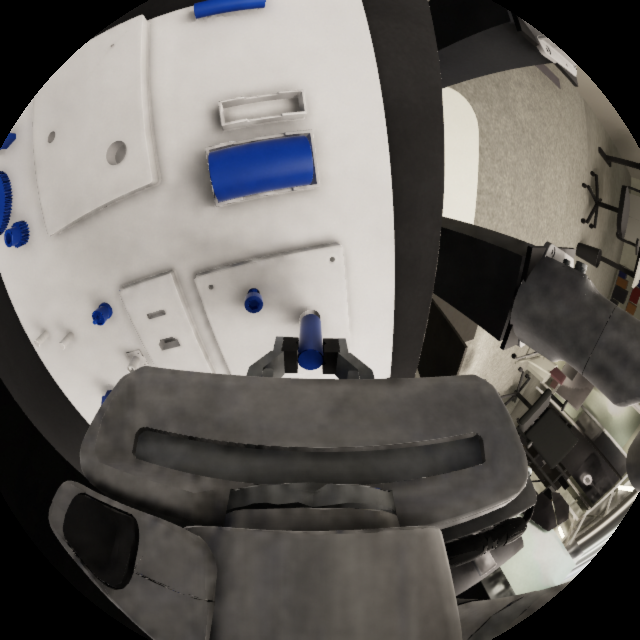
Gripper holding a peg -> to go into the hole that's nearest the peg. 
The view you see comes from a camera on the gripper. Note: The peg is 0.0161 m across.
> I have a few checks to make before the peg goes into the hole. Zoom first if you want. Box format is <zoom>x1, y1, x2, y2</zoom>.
<zoom>280, 290, 380, 390</zoom>
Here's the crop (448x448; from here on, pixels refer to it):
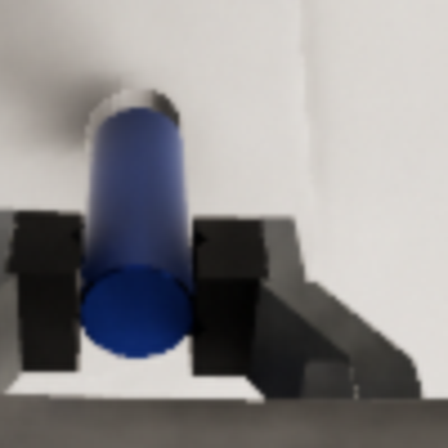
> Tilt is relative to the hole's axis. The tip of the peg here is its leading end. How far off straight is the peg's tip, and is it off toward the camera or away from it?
6°, away from the camera
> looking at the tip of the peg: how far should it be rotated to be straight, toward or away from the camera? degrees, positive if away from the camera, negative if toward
-6°
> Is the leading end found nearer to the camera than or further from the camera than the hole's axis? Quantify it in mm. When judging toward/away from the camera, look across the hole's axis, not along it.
Further, 0.4 mm
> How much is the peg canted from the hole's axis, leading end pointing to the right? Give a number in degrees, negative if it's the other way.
11
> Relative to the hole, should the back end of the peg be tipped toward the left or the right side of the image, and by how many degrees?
Toward the right side, 11 degrees
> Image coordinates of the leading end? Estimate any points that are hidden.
(137, 147)
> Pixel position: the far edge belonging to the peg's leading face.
(153, 185)
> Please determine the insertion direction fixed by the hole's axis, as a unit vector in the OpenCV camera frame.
[-0.25, -0.48, 0.84]
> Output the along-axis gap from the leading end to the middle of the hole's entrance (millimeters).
4.6 mm
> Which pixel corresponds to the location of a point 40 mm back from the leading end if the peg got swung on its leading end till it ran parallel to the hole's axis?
(197, 281)
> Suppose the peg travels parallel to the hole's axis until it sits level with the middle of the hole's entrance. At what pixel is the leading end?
(132, 135)
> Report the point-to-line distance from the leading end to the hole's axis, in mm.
0.5 mm
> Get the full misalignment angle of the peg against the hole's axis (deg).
13 deg
